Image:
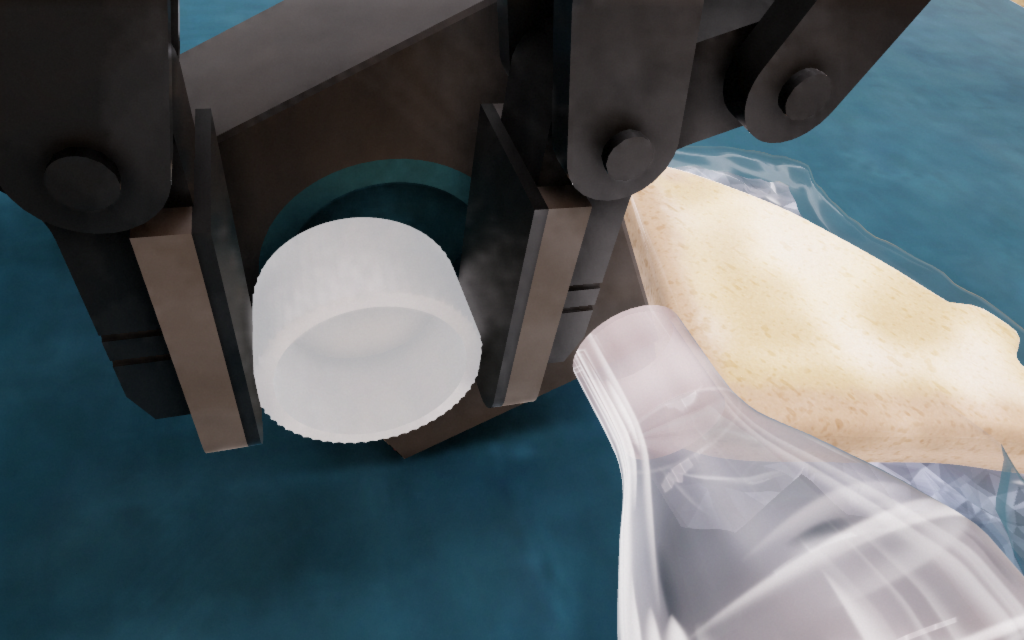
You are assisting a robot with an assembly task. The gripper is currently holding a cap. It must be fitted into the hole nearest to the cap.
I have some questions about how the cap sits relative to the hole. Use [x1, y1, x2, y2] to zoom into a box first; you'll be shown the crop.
[50, 0, 590, 540]
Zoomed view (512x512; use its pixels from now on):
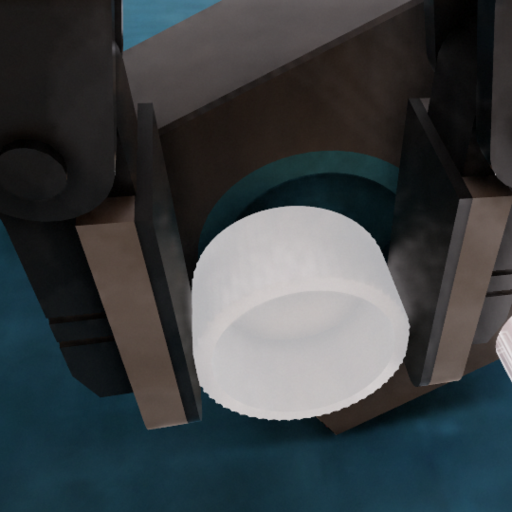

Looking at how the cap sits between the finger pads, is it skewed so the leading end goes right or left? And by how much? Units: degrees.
0°

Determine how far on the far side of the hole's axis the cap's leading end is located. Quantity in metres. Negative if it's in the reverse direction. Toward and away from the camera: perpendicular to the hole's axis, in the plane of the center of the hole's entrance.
-0.0029

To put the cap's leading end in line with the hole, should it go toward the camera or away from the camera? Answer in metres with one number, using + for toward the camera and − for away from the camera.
-0.0029

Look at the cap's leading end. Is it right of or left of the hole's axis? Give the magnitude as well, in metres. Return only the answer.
0.0062 m left

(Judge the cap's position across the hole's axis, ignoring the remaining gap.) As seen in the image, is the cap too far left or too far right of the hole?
Too far left

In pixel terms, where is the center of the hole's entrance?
(323, 253)

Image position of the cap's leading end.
(291, 276)

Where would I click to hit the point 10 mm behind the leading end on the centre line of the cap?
(300, 320)

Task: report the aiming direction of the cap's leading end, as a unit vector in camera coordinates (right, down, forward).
[-0.28, -0.70, 0.66]

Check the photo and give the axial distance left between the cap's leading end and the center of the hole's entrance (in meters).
0.0071

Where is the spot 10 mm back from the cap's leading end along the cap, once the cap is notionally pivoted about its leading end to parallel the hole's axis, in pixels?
(300, 320)

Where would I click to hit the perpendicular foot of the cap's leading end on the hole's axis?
(331, 280)

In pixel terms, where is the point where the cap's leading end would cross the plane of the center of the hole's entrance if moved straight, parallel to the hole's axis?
(285, 248)
